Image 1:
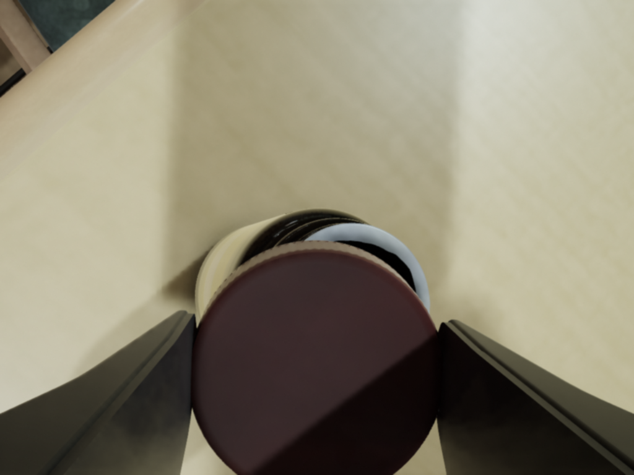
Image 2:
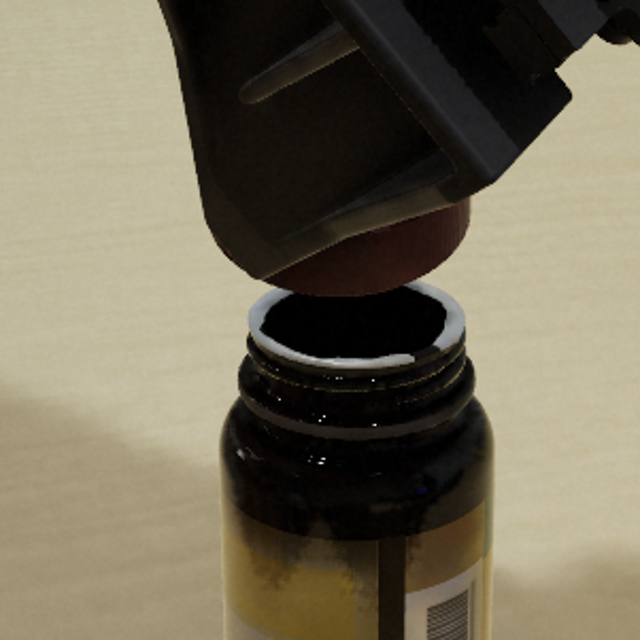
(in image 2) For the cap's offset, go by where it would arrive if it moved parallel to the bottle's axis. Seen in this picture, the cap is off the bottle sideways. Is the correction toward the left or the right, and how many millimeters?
Toward the right, 2.6 mm

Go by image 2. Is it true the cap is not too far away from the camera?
Yes

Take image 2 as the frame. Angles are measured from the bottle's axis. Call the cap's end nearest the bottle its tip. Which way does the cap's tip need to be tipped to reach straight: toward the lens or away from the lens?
Toward the lens, by 16.7°.
